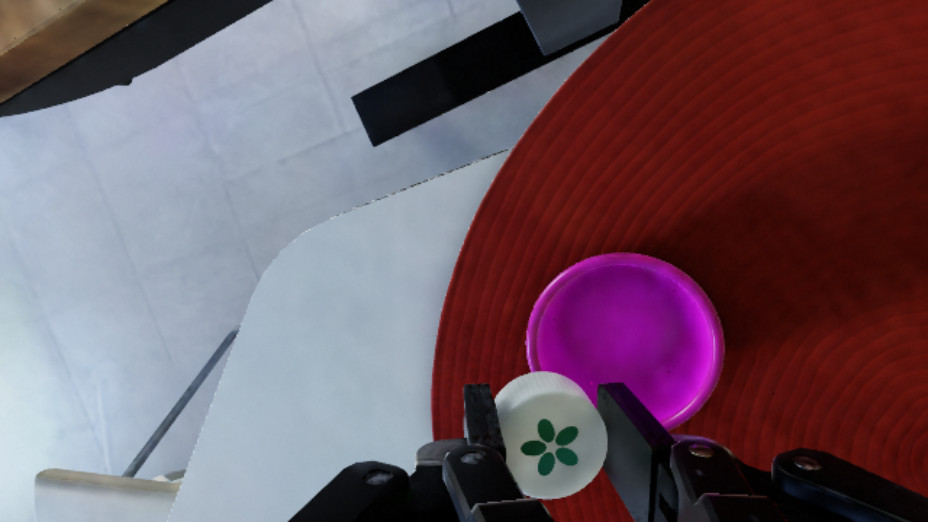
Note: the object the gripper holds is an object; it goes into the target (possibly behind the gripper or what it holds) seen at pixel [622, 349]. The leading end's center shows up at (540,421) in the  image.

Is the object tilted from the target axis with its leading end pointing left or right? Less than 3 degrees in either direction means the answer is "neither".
left
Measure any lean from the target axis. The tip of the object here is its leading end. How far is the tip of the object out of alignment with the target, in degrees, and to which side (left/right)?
16 degrees, left
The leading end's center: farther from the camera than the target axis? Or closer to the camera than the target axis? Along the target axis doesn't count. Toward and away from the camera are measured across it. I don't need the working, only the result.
farther
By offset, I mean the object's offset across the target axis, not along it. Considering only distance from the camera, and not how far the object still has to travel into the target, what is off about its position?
It is too far from the camera
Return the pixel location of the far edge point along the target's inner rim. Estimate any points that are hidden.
(616,431)
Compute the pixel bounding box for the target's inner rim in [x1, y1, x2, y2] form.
[535, 264, 714, 431]
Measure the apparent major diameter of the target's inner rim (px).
179
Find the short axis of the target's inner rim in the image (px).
166
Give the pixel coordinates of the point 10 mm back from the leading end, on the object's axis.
(547,437)
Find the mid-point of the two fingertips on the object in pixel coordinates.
(543,416)
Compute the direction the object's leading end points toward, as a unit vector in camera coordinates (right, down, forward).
[-0.07, -0.15, 0.99]
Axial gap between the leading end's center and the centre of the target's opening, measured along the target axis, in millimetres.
26.0 mm
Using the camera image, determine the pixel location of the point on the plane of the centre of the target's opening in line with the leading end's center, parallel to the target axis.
(547,387)
